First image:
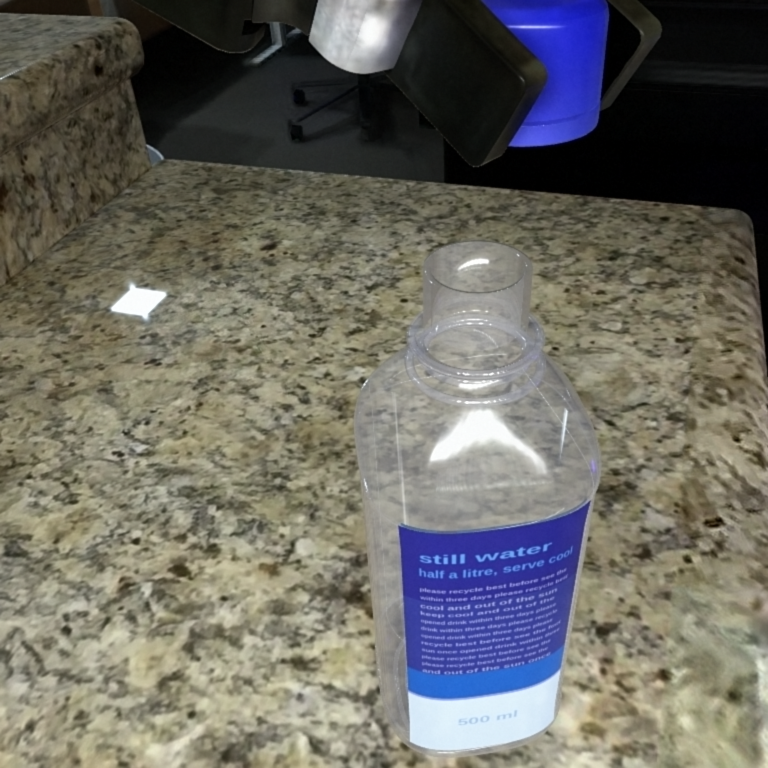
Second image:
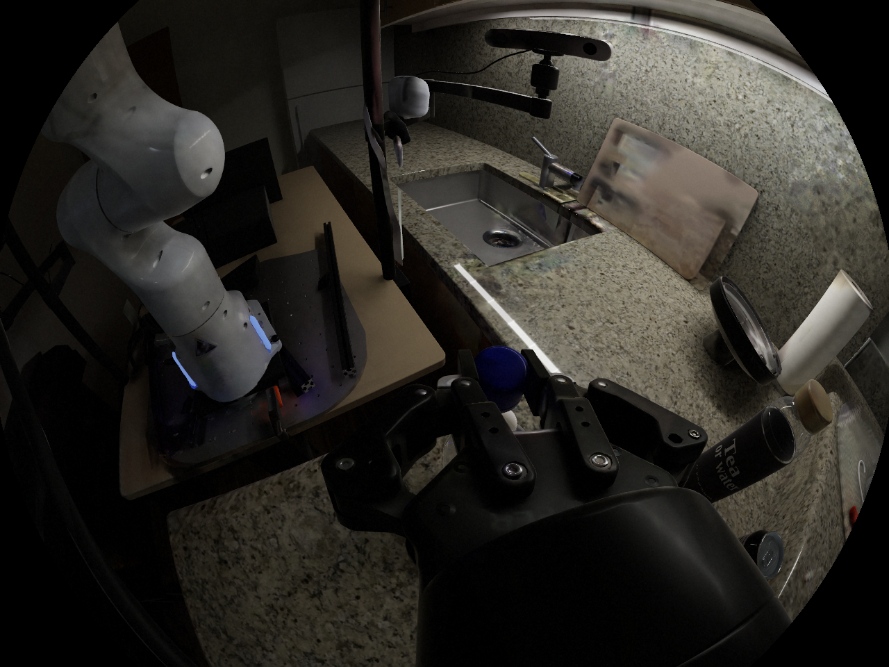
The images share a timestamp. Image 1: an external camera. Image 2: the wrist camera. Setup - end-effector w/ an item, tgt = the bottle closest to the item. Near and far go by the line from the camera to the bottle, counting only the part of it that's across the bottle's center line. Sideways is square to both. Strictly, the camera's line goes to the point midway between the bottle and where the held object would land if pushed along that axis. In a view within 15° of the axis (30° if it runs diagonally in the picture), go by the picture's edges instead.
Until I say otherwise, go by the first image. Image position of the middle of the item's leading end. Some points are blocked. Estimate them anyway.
x=520, y=119
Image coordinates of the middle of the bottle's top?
x=477, y=266
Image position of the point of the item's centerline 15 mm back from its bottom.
x=525, y=41
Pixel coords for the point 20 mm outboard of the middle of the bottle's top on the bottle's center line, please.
x=479, y=185
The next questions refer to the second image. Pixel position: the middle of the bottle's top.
x=498, y=421
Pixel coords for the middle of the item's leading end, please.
x=495, y=389
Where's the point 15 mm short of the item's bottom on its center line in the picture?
x=499, y=375
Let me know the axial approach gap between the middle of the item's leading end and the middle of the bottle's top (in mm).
33.5
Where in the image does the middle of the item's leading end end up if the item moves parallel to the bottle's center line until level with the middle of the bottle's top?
x=488, y=415
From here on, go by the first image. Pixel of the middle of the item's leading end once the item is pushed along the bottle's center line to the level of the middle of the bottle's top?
x=511, y=263
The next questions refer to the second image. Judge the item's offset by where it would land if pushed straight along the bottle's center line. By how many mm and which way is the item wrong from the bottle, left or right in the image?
7.6 mm left
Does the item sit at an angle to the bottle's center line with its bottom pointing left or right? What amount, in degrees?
1° right
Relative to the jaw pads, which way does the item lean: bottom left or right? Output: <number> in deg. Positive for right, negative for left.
1
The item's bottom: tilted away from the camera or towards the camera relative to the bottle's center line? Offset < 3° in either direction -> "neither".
neither
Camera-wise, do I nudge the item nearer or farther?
nearer
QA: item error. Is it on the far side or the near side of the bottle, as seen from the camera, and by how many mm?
Far side, 2.2 mm
